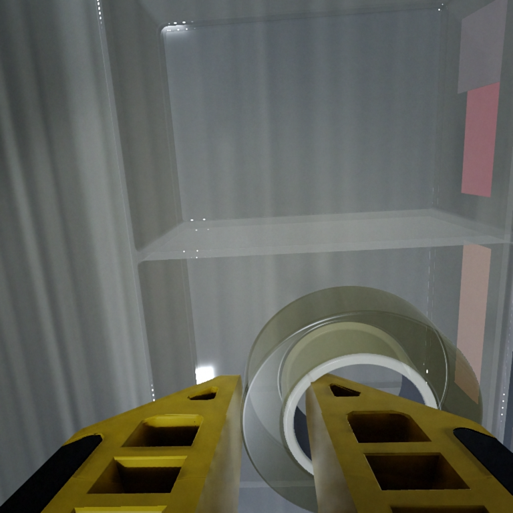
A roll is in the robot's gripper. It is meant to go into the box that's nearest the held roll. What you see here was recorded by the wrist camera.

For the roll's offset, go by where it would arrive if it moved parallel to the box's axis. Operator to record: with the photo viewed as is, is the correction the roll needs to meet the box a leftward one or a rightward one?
Leftward

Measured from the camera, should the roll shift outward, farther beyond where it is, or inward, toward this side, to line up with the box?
Inward

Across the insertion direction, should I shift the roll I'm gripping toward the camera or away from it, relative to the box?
I should shift it toward the camera.
